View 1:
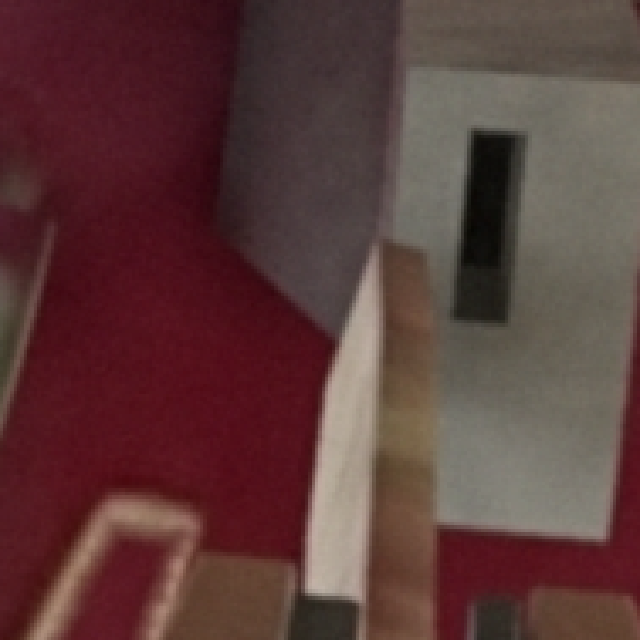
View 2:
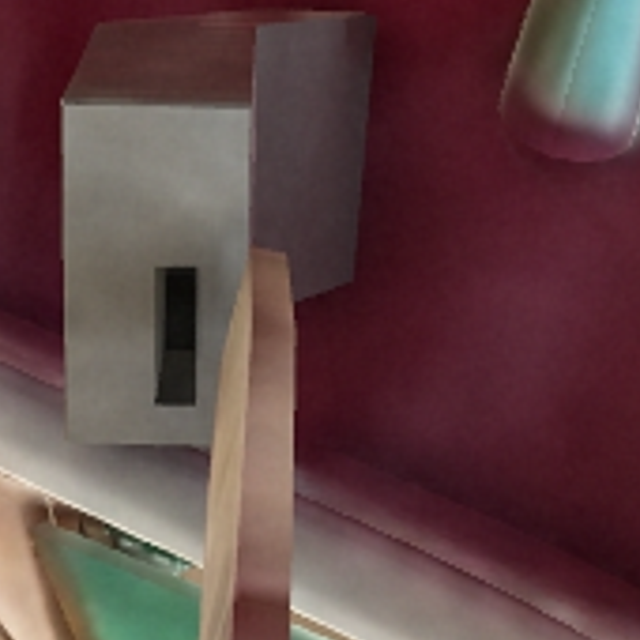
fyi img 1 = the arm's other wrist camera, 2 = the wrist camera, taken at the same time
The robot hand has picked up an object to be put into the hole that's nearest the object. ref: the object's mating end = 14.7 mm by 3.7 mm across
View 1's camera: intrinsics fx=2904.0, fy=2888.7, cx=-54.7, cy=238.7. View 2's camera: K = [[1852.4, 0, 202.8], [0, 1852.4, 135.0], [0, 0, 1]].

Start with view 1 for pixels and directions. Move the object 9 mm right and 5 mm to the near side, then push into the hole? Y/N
No. Twist the object 13° counterclockwise, as seen from its rear end. Then make that move, and slide it straight in.
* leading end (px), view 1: (375, 318)
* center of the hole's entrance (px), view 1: (489, 228)
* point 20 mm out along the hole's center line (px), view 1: (497, 304)
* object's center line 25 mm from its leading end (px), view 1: (373, 423)
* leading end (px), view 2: (253, 306)
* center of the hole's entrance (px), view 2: (175, 336)
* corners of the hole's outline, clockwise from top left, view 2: (155, 265), (197, 266), (196, 405), (154, 404)
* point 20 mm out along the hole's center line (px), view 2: (164, 414)
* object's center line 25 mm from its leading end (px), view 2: (249, 410)
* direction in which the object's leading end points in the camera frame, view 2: [0.04, -0.27, 0.96]
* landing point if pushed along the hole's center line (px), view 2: (254, 284)
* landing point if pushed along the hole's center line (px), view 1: (376, 292)
